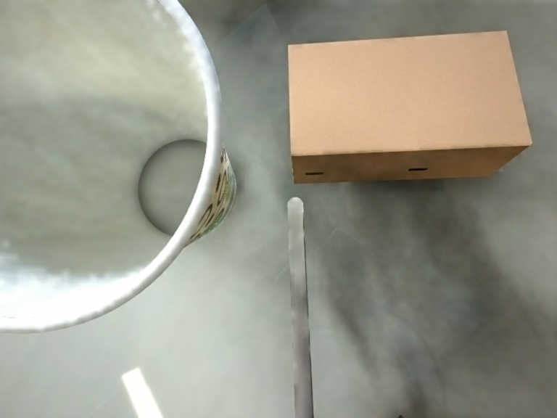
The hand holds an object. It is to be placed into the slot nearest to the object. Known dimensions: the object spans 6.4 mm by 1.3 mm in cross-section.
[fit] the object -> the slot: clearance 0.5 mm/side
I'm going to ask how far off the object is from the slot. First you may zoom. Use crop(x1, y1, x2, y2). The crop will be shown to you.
crop(240, 150, 380, 290)
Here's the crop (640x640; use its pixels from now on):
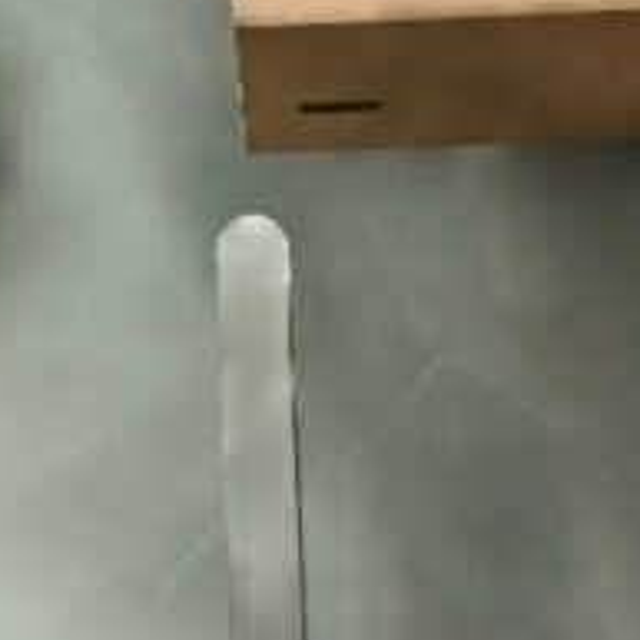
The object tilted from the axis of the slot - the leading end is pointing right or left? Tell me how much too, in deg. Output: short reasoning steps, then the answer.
Leading end at (250, 216)
30 mm back along its center line: (265, 558)
If it were straight, that would be at (260, 558)
The difference has a component of 5.3 px right
At about 12.02 px/mm, that's 5.3 / 12.02 = 0.4 mm
Its tail end leans asin(0.4 / 30) = 1° that way, so its leading end points left
Final answer: Left, 1 degree
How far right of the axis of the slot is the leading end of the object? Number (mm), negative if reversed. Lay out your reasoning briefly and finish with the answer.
Leading end at (250, 216), slot at (338, 107)
Gap along the axis ≈ 9.9 mm
Pushed straight in, it lands at (247, 111)
Its miss has a component of 91.2 px left
Scale that way ≈ 11.15 px/mm
Offset = 91.2 / 11.15 = 8.2 mm
Final answer: -8.2
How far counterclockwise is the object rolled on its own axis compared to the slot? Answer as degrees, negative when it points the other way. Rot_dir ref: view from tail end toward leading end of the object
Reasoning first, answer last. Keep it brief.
Across its leading end, its midline runs from (221, 220) to (280, 212)
Matched to the slot, that would run from (219, 218) to (281, 215)
So it's rolled about 16° counterclockwise
Final answer: +16
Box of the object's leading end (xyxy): [219, 210, 282, 223]
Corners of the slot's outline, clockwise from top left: (297, 104), (381, 100), (380, 110), (297, 114)
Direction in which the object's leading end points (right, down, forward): [-0.03, -0.96, 0.29]
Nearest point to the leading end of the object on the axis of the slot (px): (343, 212)
